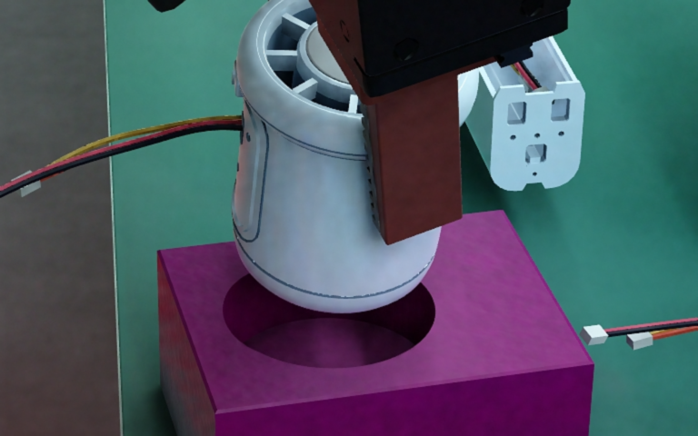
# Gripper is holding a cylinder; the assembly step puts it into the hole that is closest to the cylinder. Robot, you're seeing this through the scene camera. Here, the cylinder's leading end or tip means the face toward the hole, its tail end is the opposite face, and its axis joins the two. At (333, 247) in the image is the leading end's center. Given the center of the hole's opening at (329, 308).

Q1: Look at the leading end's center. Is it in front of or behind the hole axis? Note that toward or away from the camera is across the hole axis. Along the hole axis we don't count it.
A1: Behind
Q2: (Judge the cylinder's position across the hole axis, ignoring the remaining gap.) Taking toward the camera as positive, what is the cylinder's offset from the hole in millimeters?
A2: -8.5 mm
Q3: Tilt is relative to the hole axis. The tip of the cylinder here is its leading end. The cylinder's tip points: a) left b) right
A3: a
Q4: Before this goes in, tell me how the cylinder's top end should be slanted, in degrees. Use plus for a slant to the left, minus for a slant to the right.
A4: +5.0°
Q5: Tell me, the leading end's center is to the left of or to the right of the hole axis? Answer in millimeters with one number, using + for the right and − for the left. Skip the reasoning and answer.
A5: 0.7
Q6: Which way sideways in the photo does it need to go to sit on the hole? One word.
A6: left
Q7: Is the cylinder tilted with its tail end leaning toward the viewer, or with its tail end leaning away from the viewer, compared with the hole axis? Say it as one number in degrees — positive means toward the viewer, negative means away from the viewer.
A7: 12.2
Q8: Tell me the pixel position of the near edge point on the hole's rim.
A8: (328, 369)
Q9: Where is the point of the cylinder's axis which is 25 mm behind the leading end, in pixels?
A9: (343, 173)
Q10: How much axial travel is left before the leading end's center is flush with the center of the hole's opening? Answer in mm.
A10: 12.6 mm
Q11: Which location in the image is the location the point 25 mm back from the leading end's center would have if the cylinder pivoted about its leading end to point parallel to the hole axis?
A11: (334, 159)
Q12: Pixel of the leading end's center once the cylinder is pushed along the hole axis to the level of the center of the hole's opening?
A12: (332, 290)
